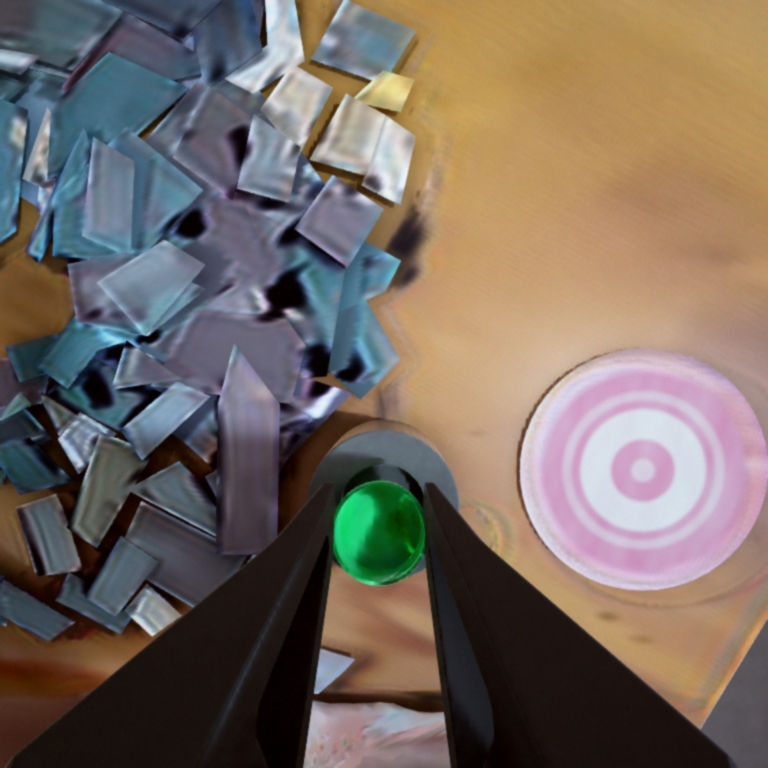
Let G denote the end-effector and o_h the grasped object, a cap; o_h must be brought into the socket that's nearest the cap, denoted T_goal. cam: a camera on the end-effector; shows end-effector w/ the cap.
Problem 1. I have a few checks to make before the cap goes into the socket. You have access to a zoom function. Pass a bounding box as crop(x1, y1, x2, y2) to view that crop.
crop(300, 430, 470, 600)
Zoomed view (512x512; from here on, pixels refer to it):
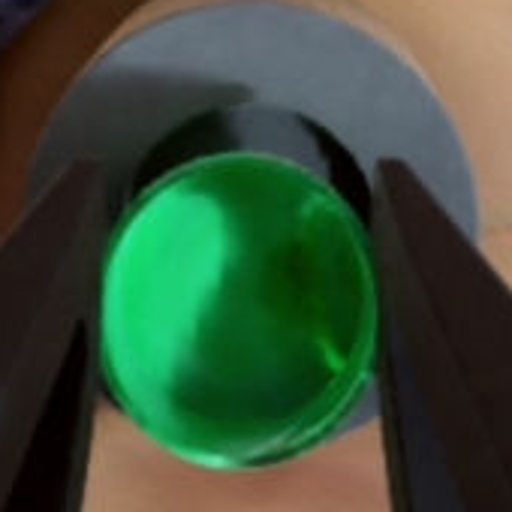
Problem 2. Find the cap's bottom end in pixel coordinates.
(242, 288)
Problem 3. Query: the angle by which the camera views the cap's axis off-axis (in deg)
9
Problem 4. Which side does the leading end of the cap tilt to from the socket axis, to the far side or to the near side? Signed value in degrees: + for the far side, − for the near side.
15
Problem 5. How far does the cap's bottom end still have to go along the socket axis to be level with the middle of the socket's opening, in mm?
10.7 mm
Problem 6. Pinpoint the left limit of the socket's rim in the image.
(122, 219)
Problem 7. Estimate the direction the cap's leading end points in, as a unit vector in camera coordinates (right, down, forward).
[0.02, 0.23, 0.97]
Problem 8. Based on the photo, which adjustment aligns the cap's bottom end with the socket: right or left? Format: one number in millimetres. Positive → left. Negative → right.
-0.3
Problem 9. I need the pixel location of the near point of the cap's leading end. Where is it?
(253, 152)
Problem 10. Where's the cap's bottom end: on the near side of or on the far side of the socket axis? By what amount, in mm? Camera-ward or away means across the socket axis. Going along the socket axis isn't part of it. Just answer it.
2.4 mm to the far side
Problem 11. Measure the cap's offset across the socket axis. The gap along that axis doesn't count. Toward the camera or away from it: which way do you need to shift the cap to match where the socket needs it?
Toward
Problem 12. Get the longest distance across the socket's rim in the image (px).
256
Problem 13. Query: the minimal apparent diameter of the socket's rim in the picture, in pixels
251
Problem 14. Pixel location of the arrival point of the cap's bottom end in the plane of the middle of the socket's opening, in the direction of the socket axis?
(245, 249)
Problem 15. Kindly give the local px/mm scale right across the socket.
8.2
